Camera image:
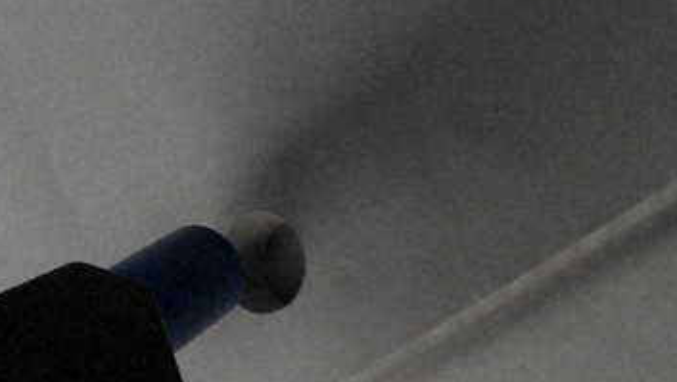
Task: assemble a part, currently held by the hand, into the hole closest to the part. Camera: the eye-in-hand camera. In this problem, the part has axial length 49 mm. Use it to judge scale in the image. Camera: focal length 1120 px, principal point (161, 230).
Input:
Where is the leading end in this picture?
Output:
(201, 271)
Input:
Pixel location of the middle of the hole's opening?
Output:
(260, 262)
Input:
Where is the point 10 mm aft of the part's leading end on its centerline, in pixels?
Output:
(169, 292)
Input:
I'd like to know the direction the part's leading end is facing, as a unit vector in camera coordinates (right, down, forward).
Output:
[0.51, -0.28, 0.81]
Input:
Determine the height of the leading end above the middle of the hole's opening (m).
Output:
0.0140
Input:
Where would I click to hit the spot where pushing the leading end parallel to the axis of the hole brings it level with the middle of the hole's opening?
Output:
(249, 270)
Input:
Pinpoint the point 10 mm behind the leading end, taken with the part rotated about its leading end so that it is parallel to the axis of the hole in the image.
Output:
(162, 272)
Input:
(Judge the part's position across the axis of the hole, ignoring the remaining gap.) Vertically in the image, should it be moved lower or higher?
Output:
Higher
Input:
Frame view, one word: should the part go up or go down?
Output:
up
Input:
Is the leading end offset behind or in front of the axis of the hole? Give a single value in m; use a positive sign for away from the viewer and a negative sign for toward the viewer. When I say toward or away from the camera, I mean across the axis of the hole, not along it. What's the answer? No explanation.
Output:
0.0022
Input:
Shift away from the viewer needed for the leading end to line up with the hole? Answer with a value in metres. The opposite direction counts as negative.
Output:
-0.0022
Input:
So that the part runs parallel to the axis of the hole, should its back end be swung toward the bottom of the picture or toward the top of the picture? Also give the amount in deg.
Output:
17° up
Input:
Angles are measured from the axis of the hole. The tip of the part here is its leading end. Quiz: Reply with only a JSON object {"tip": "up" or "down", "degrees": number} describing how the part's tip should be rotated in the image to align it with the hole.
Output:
{"tip": "down", "degrees": 17}
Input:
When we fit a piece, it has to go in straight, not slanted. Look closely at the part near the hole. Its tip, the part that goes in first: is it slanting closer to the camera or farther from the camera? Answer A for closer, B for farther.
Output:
B
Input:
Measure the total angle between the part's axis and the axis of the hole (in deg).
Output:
18
